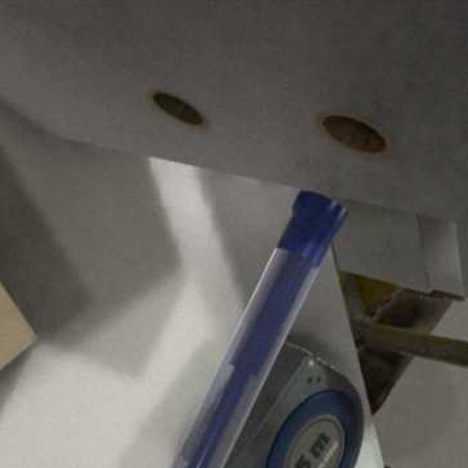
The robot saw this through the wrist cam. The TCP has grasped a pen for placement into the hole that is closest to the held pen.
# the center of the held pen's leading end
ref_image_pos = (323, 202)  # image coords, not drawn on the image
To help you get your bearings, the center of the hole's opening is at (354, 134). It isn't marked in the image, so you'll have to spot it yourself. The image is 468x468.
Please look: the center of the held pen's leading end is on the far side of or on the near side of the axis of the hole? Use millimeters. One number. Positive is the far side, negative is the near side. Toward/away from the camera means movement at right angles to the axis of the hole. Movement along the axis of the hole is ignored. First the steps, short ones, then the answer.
Leading end at (323, 202), hole at (354, 134)
Gap along the axis ≈ 10.4 mm
Pushed straight in, it lands at (350, 146)
Its miss has a component of 12.0 px to the far side
Scale that way ≈ 2.53 px/mm
Offset = 12.0 / 2.53 = 4.7 mm
Answer: +4.7
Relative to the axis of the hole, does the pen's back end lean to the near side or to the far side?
far side
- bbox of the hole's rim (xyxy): [323, 115, 385, 153]
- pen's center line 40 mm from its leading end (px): (216, 425)
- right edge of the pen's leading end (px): (349, 214)
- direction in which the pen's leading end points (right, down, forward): [0.43, -0.90, -0.01]
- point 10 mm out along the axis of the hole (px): (327, 191)
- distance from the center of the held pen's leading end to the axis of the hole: 4.8 mm
